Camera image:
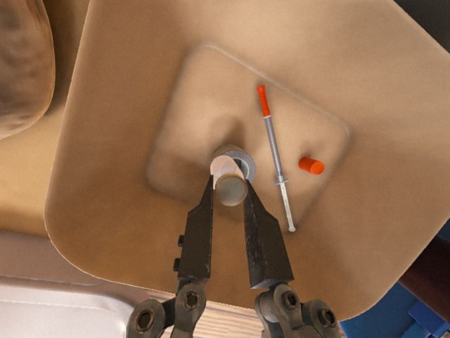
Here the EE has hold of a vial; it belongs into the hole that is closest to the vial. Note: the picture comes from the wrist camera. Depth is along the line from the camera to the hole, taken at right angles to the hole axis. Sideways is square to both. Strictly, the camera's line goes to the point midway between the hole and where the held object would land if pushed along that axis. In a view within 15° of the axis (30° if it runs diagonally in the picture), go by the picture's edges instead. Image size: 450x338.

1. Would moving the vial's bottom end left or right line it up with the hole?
Right

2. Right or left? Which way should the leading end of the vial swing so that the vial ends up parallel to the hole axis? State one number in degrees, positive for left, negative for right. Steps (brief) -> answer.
Leading end at (223, 167)
50 mm back along its center line: (231, 190)
If it were straight, that would be at (232, 189)
The difference has a component of 1.5 px left
At about 1.66 px/mm, that's 1.5 / 1.66 = 0.9 mm
Its tail end leans asin(0.9 / 50) = 1° that way, so its leading end points right
=> 1

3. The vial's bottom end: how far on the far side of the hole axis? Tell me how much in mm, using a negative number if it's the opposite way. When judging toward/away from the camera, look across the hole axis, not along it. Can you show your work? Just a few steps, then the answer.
Leading end at (223, 167), hole at (234, 172)
Gap along the axis ≈ 1.3 mm
Pushed straight in, it lands at (223, 167)
Its miss has a component of 9.8 px towards the camera
Scale that way ≈ 1.03 px/mm
Offset = 9.8 / 1.03 = 9.5 mm
=> -9.5

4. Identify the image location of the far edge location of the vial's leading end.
(228, 177)

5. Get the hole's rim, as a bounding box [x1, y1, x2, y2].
[220, 158, 247, 185]

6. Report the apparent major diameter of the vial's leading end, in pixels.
25 px

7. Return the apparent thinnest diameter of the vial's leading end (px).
24 px

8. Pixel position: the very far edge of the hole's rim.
(240, 183)

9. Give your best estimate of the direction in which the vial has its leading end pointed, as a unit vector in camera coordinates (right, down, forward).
[-0.11, -0.29, 0.95]

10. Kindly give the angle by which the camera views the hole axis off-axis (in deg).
20°

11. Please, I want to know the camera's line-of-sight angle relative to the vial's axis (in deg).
17°
